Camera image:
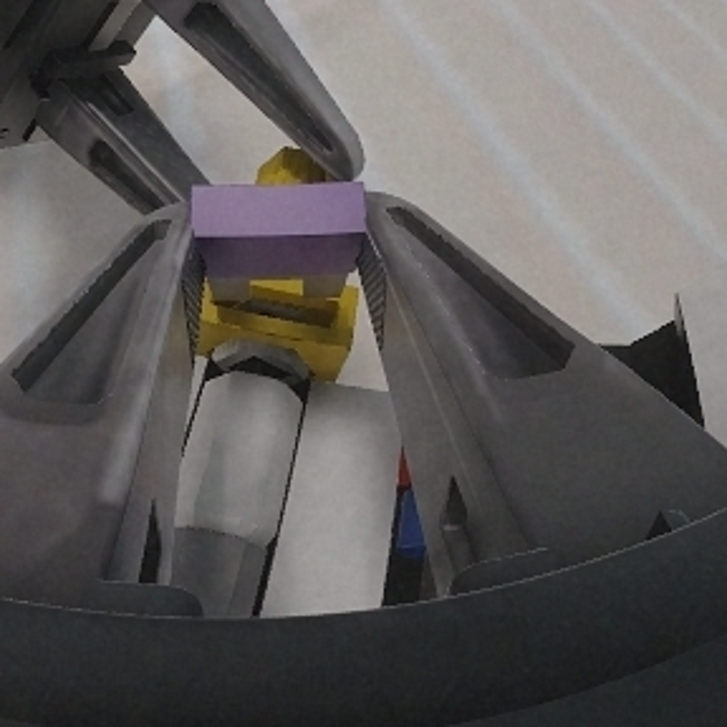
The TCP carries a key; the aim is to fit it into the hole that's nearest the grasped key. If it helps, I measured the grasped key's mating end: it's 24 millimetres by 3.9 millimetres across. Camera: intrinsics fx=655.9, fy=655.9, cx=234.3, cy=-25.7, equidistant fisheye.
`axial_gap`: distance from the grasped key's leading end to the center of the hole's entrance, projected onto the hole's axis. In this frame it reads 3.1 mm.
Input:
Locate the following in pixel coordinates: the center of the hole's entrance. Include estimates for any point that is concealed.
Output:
(275, 303)
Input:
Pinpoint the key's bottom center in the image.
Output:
(276, 295)
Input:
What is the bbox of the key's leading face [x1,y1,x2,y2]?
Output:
[217, 286, 335, 302]
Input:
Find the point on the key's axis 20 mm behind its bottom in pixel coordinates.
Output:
(277, 262)
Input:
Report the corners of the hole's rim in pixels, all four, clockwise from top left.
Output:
(217, 277), (339, 302), (335, 328), (209, 303)
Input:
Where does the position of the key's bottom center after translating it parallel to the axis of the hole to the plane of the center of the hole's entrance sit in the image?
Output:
(274, 303)
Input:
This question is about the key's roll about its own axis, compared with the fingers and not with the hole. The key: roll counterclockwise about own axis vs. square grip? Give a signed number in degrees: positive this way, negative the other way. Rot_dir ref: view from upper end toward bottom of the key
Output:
-1.6
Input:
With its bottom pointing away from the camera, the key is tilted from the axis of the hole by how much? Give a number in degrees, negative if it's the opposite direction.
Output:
16.4
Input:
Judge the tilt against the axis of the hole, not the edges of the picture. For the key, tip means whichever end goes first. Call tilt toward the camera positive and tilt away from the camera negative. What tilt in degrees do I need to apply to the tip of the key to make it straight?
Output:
+16.4°
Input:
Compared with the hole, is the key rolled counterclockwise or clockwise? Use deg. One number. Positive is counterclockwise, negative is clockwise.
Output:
12.3
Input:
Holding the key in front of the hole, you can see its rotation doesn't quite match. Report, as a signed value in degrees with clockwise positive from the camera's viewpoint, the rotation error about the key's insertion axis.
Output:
-12.3 degrees
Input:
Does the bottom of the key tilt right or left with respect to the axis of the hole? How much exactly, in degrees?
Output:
3.2° right
